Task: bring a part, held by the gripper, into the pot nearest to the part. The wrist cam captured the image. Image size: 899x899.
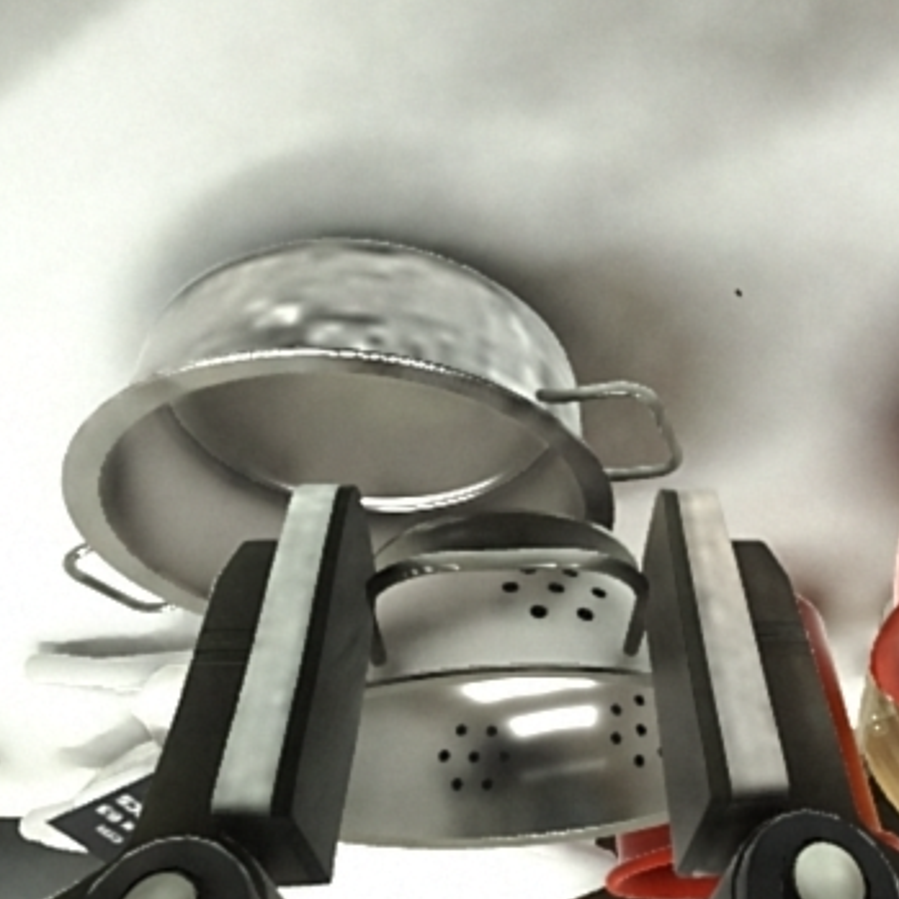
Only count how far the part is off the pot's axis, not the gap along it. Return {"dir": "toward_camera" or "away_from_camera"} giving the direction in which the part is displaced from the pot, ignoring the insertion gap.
{"dir": "away_from_camera"}

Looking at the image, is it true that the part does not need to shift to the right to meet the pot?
Yes

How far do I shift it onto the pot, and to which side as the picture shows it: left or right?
29.4 mm to the left
